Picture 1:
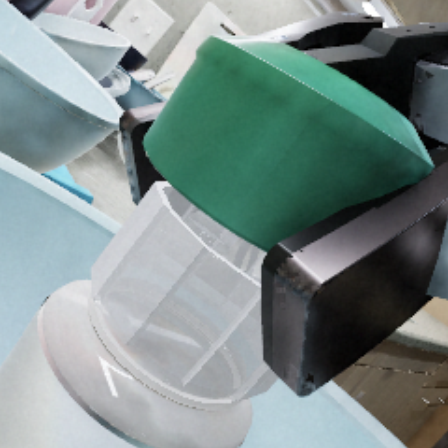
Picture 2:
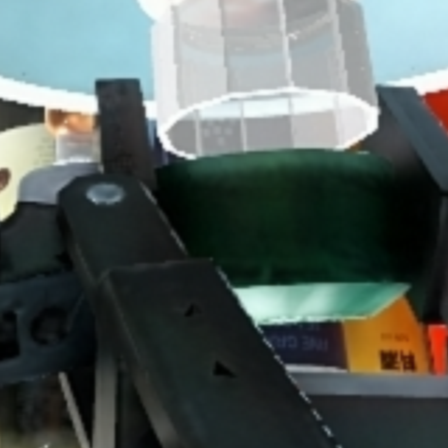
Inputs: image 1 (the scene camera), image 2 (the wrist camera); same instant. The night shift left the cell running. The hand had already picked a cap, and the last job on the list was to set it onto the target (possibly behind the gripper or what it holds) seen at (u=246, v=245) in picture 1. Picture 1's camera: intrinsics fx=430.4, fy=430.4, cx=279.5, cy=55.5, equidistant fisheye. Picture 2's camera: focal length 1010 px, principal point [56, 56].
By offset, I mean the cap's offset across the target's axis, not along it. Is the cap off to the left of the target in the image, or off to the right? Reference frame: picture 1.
It's off to the left.
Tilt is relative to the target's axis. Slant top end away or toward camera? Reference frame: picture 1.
away
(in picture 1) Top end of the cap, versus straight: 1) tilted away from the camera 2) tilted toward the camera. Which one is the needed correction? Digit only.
1
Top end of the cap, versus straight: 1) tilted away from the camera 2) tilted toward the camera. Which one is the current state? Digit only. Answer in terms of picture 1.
2
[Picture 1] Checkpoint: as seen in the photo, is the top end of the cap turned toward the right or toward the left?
left
